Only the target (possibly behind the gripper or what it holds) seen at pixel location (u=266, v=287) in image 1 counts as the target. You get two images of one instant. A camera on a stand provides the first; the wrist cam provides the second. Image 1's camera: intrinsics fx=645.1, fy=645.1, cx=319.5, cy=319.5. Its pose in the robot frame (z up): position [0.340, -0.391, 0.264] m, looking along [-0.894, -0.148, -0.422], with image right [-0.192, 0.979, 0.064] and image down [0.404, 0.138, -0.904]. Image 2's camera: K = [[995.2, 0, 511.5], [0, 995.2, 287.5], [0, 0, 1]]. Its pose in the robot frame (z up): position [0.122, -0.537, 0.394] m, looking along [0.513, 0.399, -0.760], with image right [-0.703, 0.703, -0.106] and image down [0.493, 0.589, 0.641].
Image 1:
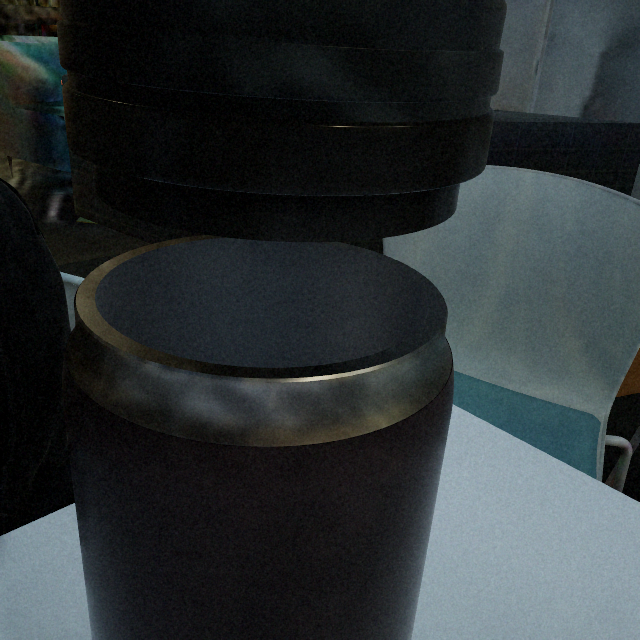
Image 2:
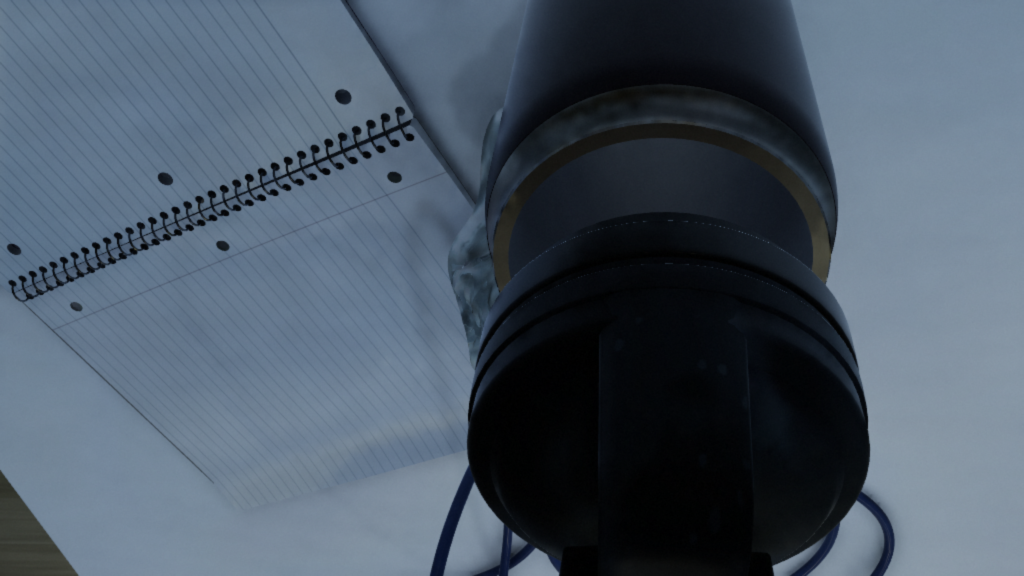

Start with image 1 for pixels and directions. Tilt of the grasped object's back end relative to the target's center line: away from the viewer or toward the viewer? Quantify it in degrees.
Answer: 0 degrees
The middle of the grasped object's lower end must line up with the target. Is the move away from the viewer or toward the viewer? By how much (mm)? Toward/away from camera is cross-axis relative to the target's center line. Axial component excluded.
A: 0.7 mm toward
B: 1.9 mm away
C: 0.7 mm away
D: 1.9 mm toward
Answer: B
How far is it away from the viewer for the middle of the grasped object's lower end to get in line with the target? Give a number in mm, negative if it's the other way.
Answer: 1.9
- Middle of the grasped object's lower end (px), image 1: x=280, y=187
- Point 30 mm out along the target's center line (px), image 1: x=270, y=146
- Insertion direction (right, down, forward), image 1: [-0.06, 0.90, 0.42]
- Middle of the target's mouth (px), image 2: x=657, y=267
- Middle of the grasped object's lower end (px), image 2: x=661, y=342
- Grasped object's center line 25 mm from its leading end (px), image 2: x=662, y=428
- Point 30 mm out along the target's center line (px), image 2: x=658, y=356
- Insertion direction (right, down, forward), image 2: [0.11, -0.64, 0.76]
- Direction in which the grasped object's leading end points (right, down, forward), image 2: [0.11, -0.64, 0.76]
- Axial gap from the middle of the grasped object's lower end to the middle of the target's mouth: 22.5 mm
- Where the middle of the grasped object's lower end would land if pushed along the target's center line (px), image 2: x=660, y=276
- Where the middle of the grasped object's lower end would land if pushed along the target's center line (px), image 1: x=276, y=291
